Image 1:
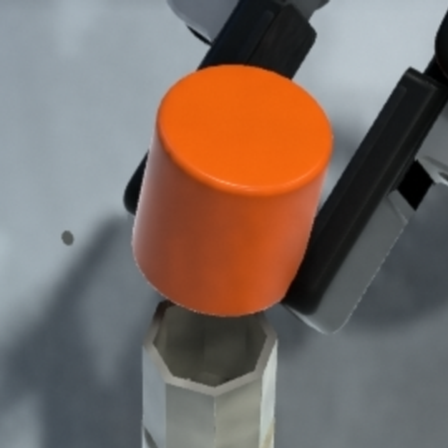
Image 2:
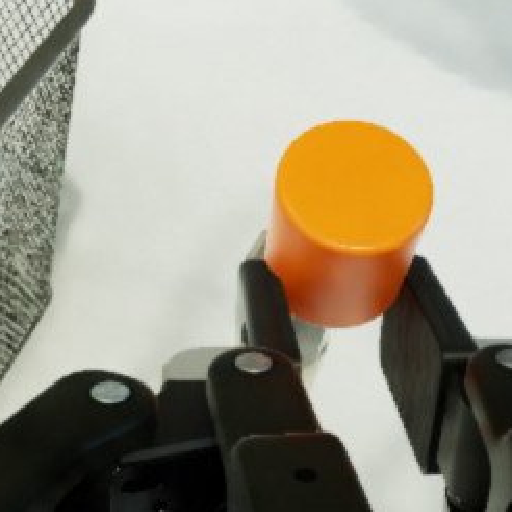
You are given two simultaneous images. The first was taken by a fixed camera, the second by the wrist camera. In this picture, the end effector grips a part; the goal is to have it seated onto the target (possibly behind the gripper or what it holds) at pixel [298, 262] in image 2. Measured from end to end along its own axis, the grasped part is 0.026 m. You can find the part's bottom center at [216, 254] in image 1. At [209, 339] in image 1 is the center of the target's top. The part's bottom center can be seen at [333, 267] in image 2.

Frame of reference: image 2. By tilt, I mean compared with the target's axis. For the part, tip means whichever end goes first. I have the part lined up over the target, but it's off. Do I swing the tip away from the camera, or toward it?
Toward the camera.
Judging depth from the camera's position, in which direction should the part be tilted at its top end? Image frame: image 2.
Away from the camera's position
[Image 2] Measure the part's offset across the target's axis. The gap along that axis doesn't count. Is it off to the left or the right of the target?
right
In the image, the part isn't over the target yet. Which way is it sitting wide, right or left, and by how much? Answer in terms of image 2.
Right, 6.3 mm
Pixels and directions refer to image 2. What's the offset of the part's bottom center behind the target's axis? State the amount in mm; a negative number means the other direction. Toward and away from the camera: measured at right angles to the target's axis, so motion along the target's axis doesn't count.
-6.3
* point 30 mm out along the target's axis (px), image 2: [323, 144]
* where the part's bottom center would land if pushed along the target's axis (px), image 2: [326, 296]
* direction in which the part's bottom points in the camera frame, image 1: [-0.17, 0.63, 0.76]
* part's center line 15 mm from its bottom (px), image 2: [345, 221]
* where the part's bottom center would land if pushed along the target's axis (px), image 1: [215, 287]
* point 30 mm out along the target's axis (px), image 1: [212, 215]
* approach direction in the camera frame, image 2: [-0.03, 0.69, 0.72]
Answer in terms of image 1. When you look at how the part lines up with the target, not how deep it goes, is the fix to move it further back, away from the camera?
No
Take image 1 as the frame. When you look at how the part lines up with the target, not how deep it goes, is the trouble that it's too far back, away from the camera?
Yes
